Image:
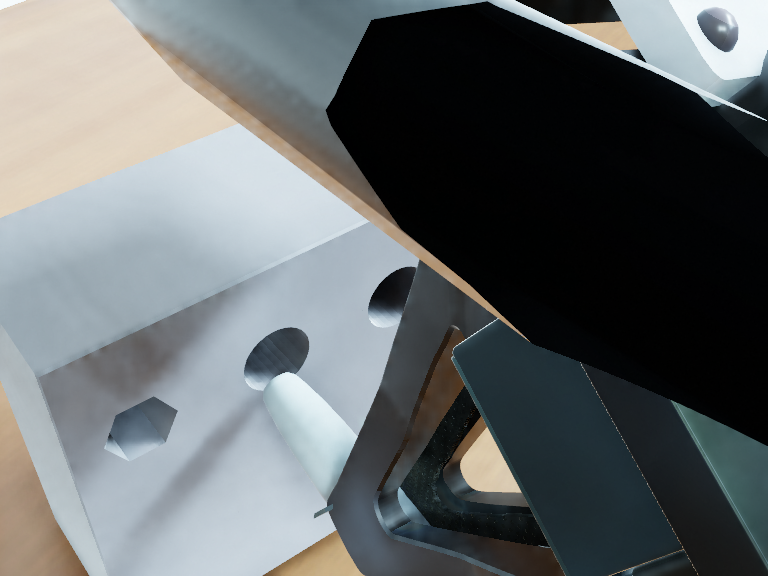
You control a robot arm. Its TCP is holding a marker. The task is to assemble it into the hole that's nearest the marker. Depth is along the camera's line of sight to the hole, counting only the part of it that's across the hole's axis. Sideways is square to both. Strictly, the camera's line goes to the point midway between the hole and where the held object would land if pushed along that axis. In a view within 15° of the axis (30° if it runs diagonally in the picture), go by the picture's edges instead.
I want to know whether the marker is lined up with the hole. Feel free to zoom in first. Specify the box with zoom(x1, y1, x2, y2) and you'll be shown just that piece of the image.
zoom(190, 340, 400, 550)
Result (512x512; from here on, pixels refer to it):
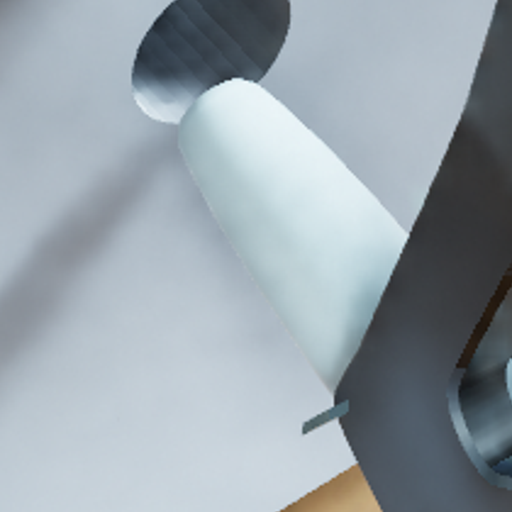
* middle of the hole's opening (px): (212, 47)
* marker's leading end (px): (208, 103)
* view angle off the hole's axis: 51 deg
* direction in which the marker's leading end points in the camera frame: [-0.61, -0.70, 0.38]
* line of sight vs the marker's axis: 68 deg
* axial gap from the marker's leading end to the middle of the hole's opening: 0.003 m
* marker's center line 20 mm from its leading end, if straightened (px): (350, 259)
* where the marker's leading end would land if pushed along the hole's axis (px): (190, 82)
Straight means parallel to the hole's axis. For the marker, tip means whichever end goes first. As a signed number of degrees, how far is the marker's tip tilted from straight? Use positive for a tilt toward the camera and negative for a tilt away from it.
+16°
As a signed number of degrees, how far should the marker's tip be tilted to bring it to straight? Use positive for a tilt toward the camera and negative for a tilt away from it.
-16°
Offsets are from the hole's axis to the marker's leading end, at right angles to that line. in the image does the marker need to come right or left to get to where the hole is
right
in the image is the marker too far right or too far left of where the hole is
too far left
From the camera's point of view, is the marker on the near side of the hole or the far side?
The far side.
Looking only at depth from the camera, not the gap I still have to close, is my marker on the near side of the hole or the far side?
It's on the far side.
